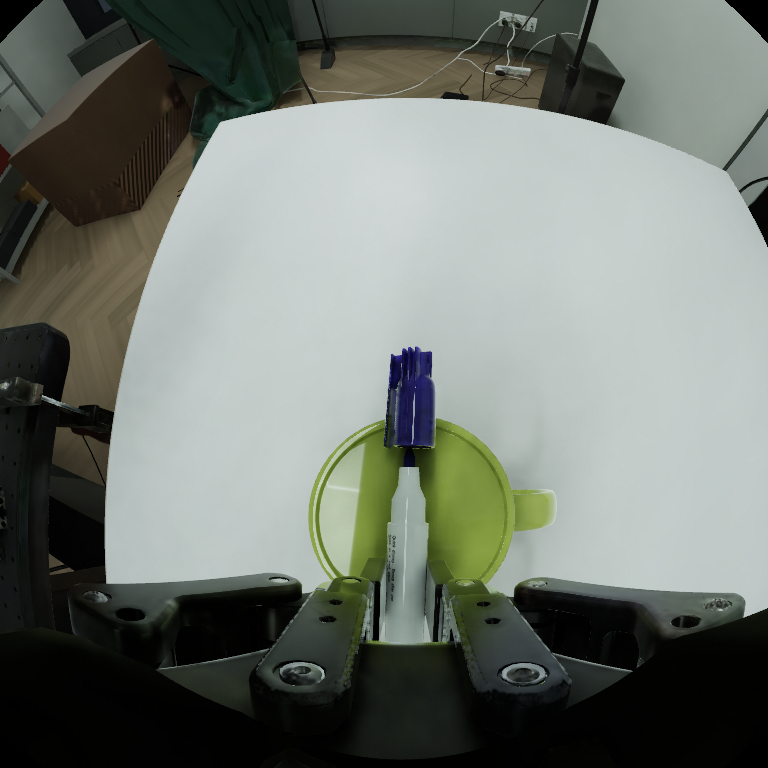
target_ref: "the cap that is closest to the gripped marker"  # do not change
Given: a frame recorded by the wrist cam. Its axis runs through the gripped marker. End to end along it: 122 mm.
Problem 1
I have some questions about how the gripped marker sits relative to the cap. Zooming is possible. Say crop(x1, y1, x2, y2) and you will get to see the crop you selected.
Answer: crop(350, 390, 450, 490)
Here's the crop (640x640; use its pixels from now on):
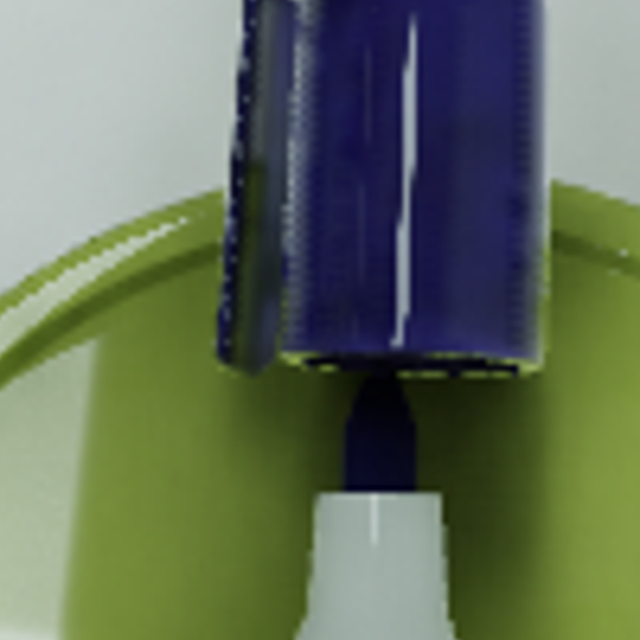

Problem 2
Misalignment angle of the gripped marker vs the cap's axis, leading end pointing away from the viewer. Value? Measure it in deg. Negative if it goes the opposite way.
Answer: 0.9

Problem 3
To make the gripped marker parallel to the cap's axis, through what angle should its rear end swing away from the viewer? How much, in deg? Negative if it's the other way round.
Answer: 0.9

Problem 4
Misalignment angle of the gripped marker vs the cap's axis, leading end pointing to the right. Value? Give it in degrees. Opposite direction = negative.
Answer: -1.7

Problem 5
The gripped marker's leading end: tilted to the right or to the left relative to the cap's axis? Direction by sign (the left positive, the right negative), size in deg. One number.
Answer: 1.7

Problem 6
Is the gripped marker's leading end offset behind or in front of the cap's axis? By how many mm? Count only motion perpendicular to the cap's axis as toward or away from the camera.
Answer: Unclear from this view: somewhere between 8 mm in front and 10 mm behind. A closer look or another angle would help.

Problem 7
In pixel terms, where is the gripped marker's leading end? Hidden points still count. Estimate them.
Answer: (381, 368)

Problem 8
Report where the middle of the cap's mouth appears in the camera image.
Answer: (411, 364)

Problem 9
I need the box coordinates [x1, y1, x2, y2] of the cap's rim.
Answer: [300, 352, 523, 374]

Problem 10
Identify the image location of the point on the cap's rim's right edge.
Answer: (524, 368)

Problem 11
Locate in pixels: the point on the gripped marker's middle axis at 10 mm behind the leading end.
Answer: (378, 538)

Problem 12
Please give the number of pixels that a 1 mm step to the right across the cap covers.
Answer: 17.0

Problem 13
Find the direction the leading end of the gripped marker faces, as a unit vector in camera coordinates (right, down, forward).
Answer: [0.03, -0.96, 0.28]

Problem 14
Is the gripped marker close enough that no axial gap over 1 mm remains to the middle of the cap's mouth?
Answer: Yes

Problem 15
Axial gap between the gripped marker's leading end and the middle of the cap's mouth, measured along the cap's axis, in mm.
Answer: 0 mm

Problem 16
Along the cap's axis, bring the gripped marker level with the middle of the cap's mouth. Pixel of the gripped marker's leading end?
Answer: (381, 362)

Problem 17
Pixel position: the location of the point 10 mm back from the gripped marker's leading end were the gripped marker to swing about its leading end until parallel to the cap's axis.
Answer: (373, 538)
